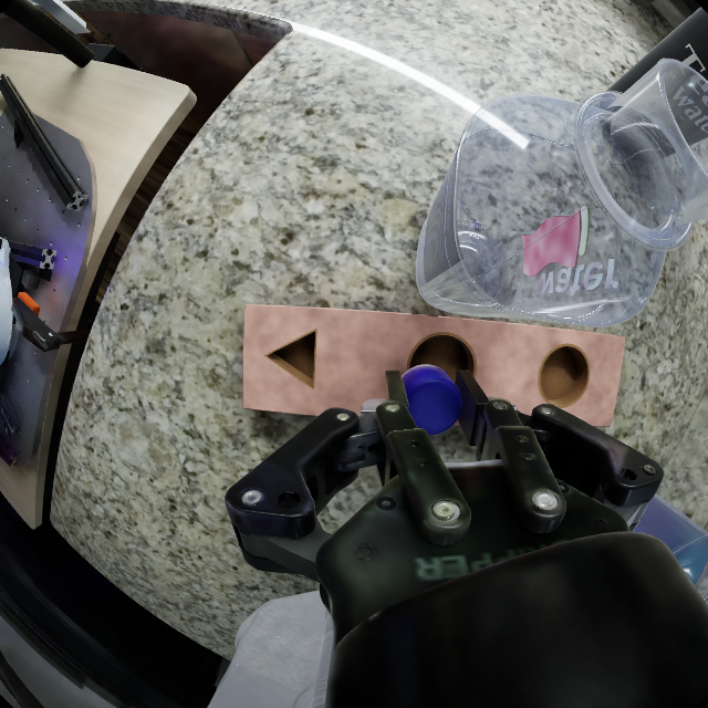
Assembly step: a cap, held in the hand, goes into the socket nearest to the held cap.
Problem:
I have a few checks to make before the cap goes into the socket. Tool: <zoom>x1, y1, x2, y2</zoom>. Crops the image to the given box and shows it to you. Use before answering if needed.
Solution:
<zoom>340, 280, 520, 460</zoom>
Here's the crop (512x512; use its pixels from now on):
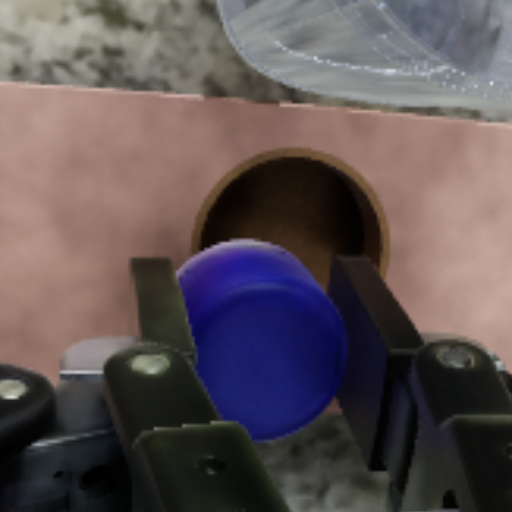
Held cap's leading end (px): (240, 320)
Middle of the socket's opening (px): (292, 251)
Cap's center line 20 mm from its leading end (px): (262, 363)
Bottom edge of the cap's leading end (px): (234, 397)
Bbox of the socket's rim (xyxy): [199, 156, 381, 342]
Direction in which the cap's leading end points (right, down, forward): [0.01, -0.25, 0.97]
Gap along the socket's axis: 9.5 mm
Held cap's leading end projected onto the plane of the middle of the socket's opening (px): (232, 308)

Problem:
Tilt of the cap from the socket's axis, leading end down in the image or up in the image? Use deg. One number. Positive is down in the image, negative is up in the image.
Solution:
-7

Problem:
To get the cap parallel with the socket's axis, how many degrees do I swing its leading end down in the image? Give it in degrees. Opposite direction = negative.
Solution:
7

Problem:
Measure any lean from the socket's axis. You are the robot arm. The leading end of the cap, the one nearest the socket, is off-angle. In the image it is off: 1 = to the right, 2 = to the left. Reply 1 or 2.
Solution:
2

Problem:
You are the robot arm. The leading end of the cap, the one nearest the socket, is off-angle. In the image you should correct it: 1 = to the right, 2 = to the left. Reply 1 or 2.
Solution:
1

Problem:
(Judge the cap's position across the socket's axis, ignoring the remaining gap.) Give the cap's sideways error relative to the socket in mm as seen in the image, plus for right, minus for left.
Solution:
-11.2 mm

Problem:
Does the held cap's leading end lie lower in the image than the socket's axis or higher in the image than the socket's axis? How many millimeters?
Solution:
Lower, 11.2 mm

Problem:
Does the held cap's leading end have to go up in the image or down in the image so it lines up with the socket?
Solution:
Up
